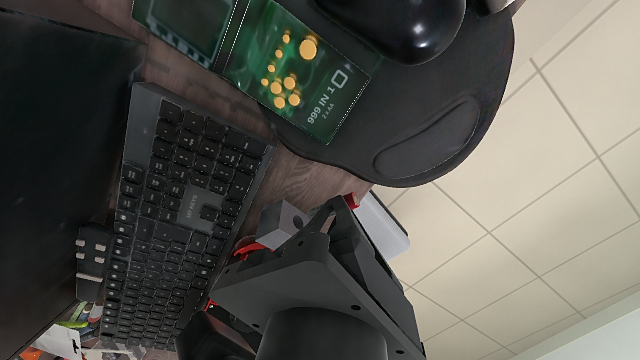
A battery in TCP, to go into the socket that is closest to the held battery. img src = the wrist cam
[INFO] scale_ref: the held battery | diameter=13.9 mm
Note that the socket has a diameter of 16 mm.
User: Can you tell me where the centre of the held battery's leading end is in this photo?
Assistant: (311, 216)
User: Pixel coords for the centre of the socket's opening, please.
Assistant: (298, 222)
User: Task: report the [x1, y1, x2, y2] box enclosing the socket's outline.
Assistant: [292, 215, 303, 229]
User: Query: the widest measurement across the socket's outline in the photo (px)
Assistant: 15 px
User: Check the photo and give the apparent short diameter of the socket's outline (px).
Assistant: 9 px
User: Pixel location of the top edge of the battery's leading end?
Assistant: (308, 209)
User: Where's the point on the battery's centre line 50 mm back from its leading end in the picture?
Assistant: (357, 198)
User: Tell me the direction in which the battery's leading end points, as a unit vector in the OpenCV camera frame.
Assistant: [-0.81, 0.38, 0.46]
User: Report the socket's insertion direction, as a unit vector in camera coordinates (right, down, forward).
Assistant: [-0.77, 0.46, 0.44]
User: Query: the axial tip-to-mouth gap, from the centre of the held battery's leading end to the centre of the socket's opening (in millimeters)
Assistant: 23 mm
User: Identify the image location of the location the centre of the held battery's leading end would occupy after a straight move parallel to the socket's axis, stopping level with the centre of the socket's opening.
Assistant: (294, 224)
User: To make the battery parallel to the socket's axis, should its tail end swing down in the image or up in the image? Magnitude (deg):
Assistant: Up, 5°
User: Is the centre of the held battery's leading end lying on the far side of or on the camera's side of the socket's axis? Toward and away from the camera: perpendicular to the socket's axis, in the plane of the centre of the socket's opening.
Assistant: Camera's side
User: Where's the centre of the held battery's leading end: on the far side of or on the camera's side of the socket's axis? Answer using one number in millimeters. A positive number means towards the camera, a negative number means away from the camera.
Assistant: +8
